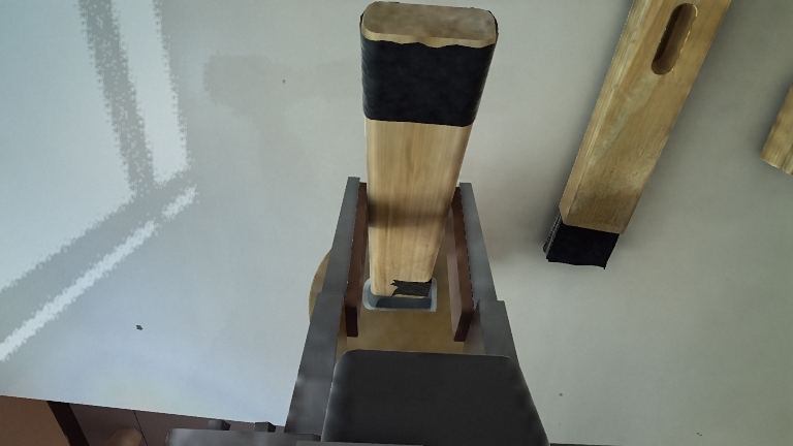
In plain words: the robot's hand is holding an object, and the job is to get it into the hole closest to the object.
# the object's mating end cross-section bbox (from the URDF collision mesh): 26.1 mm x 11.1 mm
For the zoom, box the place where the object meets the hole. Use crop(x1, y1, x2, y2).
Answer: crop(300, 150, 490, 340)
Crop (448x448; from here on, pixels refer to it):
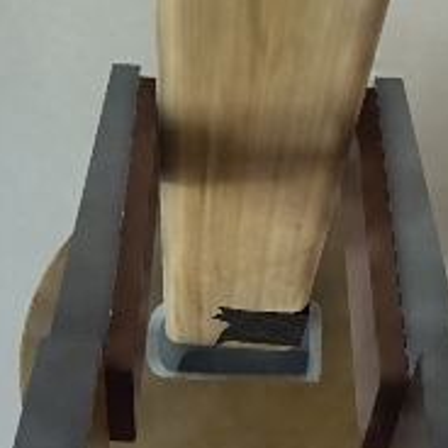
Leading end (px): [232, 324]
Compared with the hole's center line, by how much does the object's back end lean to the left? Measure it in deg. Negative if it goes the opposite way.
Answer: -7
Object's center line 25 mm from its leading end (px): [238, 271]
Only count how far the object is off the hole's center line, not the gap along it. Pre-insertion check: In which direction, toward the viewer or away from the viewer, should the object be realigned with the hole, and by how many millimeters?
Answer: Toward the viewer, 1.5 mm
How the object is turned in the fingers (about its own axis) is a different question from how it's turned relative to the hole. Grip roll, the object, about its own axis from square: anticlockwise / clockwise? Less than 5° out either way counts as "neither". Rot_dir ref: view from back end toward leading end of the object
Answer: neither
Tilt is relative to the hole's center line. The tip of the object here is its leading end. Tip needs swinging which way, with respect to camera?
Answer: Toward the camera.
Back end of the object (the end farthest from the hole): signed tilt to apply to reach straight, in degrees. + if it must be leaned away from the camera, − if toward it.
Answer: 4°
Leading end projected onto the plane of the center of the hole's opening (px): [233, 331]
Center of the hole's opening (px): [233, 338]
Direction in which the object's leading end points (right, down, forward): [-0.04, 0.50, 0.87]
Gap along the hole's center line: 3.1 mm
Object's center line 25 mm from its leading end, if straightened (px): [218, 267]
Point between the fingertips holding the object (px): [253, 120]
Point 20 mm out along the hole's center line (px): [222, 295]
